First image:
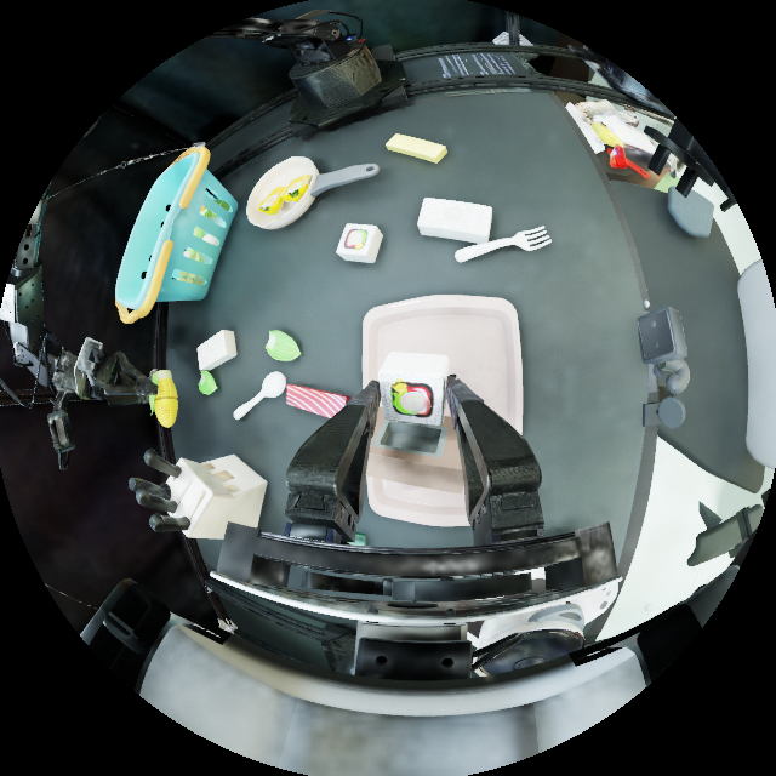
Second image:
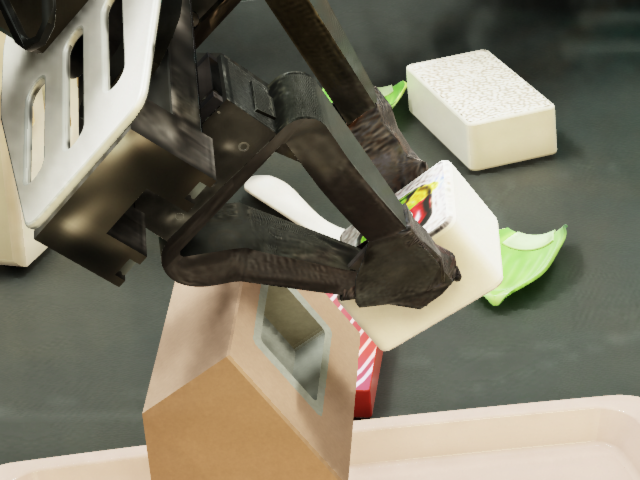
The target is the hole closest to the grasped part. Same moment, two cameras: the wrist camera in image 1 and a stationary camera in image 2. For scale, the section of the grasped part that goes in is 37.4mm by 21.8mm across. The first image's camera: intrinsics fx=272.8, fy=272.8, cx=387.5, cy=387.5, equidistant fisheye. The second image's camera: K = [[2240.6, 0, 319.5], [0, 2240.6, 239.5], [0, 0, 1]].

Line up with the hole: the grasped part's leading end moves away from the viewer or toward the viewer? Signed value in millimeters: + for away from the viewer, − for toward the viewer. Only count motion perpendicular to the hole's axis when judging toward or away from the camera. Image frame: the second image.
4

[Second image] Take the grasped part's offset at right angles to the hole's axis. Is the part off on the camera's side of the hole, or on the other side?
the camera's side

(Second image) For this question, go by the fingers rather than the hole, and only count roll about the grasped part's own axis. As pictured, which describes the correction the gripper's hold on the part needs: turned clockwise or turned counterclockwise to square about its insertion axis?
It needs to be turned counterclockwise.

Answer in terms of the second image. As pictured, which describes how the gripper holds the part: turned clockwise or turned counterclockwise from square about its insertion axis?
It's held turned clockwise from square.

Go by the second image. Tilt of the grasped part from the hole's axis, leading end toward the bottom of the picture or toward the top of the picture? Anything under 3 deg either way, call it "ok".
ok

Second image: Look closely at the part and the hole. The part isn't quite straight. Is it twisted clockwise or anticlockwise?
anticlockwise

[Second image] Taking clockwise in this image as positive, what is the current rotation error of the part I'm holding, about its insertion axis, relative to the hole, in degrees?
-2°
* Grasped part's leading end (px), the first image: (415, 413)
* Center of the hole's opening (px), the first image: (411, 436)
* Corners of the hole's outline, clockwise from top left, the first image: (389, 421), (441, 429), (435, 454), (379, 444)
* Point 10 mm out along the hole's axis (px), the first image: (410, 426)
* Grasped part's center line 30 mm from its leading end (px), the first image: (415, 374)
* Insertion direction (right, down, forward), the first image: [0.08, 0.81, 0.59]
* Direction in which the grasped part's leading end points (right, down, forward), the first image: [0.07, 0.81, 0.58]
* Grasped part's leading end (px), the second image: (359, 294)
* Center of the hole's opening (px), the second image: (293, 334)
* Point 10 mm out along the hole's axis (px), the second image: (322, 315)
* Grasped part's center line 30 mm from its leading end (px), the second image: (451, 234)
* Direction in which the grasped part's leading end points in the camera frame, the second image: [-0.79, 0.52, 0.31]
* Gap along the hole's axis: 23 mm
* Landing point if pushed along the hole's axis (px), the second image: (291, 340)
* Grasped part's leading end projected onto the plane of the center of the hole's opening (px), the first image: (416, 438)

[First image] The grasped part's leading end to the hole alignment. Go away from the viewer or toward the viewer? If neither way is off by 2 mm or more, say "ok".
ok

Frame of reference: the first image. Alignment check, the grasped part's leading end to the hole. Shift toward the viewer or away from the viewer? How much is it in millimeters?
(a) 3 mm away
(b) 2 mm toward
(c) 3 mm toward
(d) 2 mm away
d
